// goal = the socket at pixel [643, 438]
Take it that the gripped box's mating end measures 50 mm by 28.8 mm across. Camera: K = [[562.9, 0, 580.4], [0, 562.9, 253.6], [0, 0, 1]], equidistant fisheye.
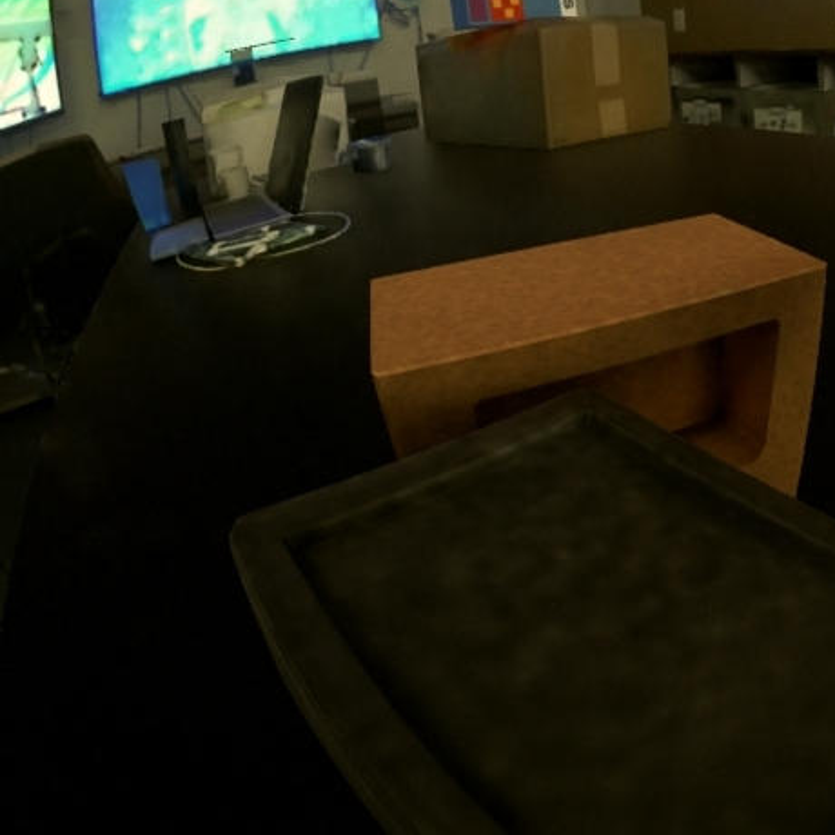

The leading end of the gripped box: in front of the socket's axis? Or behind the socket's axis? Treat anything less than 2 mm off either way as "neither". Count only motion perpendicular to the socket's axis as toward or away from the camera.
In front
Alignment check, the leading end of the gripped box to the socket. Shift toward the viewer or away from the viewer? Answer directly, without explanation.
Away
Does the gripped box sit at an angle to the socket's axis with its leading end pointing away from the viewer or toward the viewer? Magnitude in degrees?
11° toward
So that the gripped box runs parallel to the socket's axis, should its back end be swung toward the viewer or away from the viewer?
Toward
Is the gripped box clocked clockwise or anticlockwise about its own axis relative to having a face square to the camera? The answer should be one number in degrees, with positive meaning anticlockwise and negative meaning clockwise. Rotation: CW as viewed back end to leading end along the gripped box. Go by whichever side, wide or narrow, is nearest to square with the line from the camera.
-27
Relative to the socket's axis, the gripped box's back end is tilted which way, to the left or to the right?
Right
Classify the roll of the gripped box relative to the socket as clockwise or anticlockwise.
Clockwise
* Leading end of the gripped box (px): [436, 533]
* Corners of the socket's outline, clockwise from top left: [467, 402], [779, 316], [766, 456], [502, 547]
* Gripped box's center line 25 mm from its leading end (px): [582, 667]
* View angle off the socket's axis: 45°
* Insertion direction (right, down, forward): [-0.34, -0.29, 0.89]
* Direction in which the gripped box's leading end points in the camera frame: [-0.71, -0.25, 0.66]
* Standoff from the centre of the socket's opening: 13 mm
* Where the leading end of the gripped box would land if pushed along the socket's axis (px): [423, 471]
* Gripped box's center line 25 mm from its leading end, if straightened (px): [480, 709]
